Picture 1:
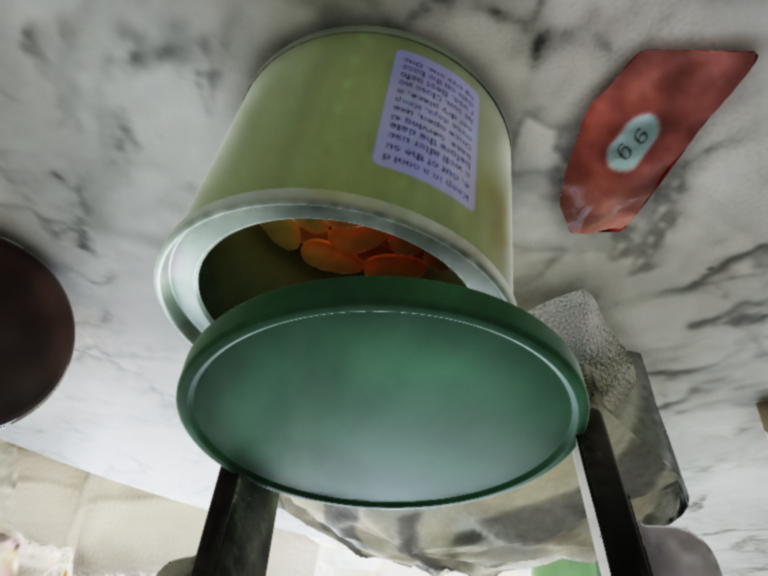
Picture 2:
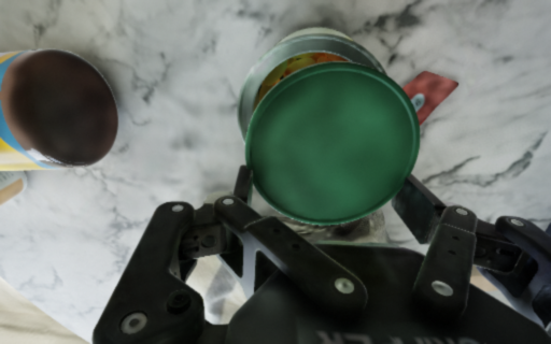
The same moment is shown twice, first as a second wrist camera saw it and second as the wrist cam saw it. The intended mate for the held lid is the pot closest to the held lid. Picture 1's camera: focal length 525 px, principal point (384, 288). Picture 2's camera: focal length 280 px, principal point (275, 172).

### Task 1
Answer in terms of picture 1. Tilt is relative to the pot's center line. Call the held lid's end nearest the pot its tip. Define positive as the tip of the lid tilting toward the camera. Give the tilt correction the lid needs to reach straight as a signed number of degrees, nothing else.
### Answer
7.1

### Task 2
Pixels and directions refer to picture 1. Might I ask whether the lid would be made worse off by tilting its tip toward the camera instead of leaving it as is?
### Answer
No

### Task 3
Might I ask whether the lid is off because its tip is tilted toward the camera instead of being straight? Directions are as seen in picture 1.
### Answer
No

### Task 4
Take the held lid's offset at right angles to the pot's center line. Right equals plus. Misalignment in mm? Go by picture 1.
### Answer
14.4 mm

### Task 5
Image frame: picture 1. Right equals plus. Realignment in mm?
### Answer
-14.4 mm

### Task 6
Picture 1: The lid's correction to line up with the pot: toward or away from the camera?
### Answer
Toward

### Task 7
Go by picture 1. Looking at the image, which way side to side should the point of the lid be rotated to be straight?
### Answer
Right

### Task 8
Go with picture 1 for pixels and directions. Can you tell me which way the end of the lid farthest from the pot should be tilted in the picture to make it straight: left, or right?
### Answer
Left
